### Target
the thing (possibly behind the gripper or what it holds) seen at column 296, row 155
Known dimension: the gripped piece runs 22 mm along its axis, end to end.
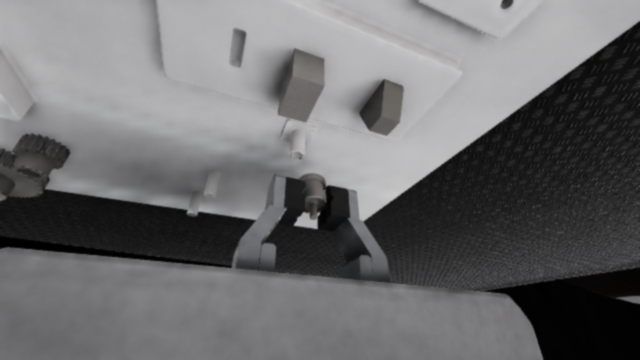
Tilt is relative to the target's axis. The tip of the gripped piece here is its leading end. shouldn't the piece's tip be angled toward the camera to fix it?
yes
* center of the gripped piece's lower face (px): [311, 182]
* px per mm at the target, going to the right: 1.8
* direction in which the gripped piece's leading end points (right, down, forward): [-0.07, -0.72, 0.69]
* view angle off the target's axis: 54°
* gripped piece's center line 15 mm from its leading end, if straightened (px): [310, 209]
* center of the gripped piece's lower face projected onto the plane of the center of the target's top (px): [311, 155]
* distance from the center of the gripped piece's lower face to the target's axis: 8.2 mm
